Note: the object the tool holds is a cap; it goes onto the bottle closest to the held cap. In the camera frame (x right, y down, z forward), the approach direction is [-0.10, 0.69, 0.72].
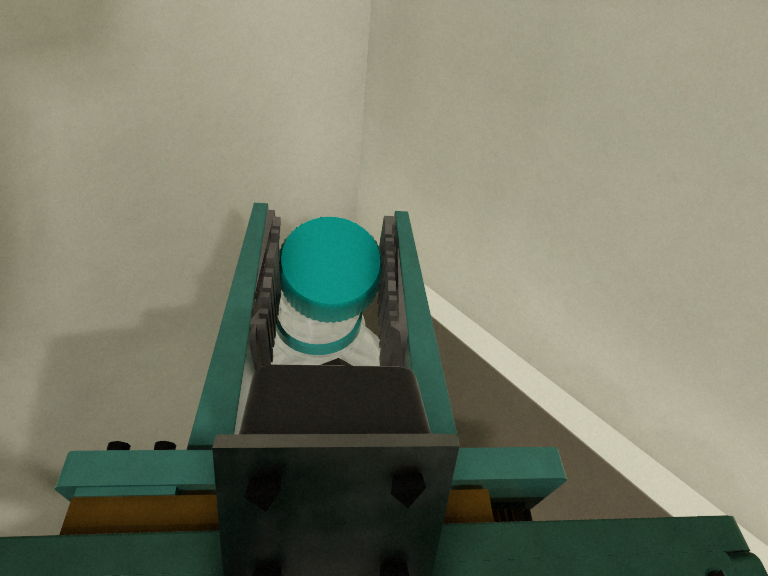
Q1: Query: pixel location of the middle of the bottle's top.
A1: (318, 290)

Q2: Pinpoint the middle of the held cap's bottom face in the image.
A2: (330, 276)

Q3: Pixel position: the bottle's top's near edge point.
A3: (318, 323)

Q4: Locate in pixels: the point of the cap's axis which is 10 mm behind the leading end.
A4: (331, 261)

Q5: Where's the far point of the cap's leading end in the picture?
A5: (330, 232)

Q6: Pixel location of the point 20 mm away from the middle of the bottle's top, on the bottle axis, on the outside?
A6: (318, 243)

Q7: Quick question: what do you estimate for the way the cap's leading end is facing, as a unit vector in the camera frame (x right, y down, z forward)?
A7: [-0.13, 0.41, 0.90]

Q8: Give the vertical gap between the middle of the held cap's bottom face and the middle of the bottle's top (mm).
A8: 6.4 mm

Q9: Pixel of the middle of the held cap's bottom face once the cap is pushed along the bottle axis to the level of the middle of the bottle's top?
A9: (329, 289)

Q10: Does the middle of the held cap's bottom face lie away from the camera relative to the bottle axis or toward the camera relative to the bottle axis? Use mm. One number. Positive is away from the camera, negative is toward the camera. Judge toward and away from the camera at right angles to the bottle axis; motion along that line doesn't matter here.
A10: 0.1

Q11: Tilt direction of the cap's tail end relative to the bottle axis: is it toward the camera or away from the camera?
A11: Toward

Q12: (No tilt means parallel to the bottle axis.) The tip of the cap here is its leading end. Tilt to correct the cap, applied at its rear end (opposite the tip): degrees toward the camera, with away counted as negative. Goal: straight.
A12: -19°
